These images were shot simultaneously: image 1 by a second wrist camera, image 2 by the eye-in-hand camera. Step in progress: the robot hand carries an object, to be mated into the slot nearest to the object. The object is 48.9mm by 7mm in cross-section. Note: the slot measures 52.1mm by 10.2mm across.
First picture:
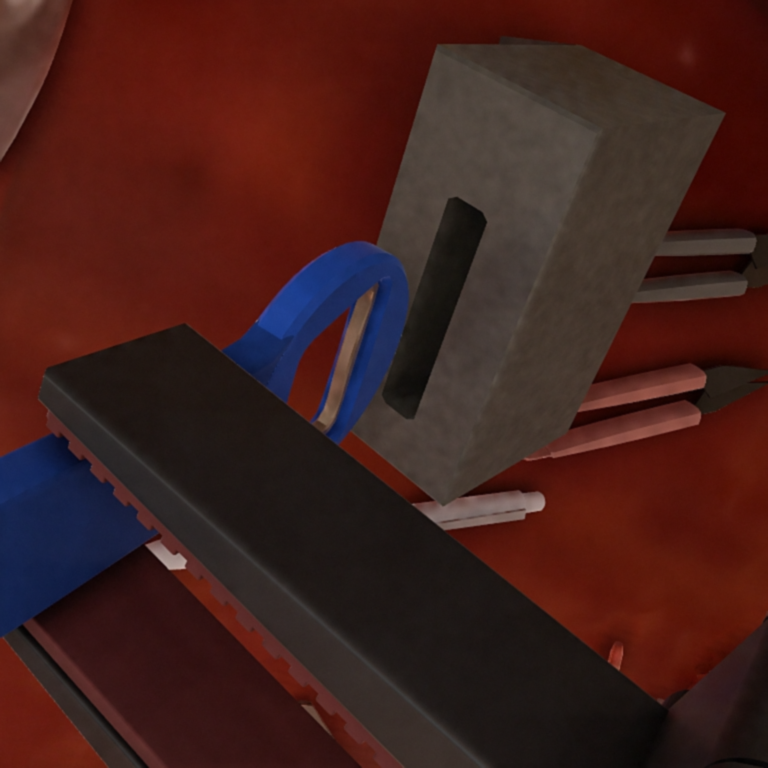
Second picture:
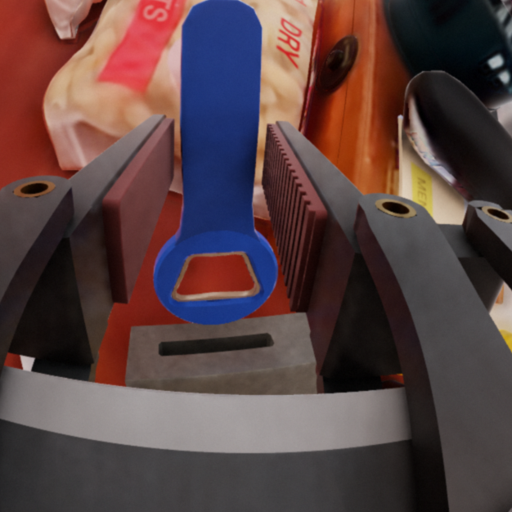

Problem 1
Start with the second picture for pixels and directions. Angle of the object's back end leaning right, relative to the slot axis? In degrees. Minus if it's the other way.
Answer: 2
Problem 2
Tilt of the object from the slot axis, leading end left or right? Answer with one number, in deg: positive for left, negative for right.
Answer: 2
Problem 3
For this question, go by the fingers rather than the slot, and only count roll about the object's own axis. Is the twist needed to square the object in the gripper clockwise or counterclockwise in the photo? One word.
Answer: clockwise
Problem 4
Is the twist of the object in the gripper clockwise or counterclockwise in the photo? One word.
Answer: counterclockwise
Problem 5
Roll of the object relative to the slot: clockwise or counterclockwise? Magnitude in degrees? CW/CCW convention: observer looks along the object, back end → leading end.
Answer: 0°
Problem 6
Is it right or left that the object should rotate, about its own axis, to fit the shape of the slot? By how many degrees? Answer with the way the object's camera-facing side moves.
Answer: 0°
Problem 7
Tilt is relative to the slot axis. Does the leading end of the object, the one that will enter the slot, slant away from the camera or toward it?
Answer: away
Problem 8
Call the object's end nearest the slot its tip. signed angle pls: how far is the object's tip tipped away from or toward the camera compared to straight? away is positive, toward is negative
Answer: +9°
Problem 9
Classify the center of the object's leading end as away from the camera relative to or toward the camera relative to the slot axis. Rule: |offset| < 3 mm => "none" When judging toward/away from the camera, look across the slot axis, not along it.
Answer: none
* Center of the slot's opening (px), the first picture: (430, 315)
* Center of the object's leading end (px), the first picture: (388, 330)
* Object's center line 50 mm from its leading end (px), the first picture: (224, 423)
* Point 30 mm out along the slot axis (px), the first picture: (332, 348)
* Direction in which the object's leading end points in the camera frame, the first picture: [0.52, -0.34, 0.78]
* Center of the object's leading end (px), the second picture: (215, 320)
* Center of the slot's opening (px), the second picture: (216, 345)
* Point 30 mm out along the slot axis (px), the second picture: (214, 288)
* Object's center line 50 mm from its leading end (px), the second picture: (217, 220)
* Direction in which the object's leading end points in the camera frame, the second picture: [-0.03, 0.89, 0.46]
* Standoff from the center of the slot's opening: 13.8 mm
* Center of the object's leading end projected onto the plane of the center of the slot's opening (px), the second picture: (216, 345)
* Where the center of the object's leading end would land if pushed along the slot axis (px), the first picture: (430, 316)
